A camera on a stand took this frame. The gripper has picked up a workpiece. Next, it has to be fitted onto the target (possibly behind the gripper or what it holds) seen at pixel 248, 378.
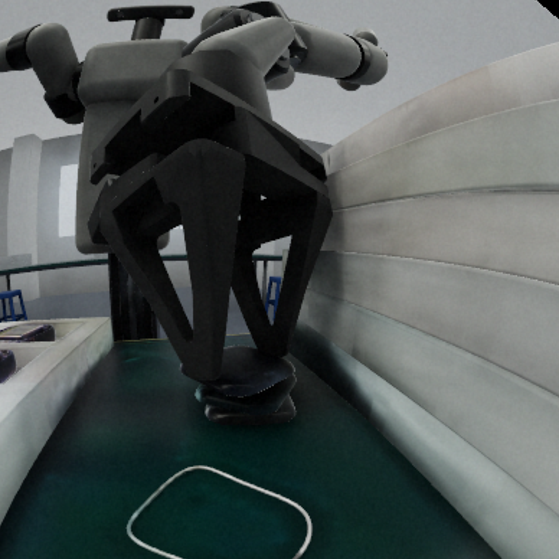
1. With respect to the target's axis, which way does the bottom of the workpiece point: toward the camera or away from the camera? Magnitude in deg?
0 degrees
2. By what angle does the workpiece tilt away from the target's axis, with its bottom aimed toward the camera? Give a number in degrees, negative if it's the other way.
0
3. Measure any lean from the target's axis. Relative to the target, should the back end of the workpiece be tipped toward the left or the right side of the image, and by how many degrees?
Toward the left side, 5 degrees
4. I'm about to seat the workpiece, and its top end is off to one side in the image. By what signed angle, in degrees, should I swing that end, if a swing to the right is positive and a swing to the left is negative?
-5°
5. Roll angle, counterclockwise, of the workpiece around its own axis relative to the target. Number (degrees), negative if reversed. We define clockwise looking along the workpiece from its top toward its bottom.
-15
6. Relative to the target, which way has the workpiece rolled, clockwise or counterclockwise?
clockwise
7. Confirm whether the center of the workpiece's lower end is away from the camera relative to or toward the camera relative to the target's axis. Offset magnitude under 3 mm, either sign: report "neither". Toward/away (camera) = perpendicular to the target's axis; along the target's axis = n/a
toward
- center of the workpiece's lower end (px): (239,369)
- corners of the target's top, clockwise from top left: (191,389), (234,357), (297,368), (269,407)
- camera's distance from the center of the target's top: 14.0 cm
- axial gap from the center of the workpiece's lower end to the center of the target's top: 6.3 mm
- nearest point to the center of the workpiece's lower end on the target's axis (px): (249,365)
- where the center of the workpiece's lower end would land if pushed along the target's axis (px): (239,382)
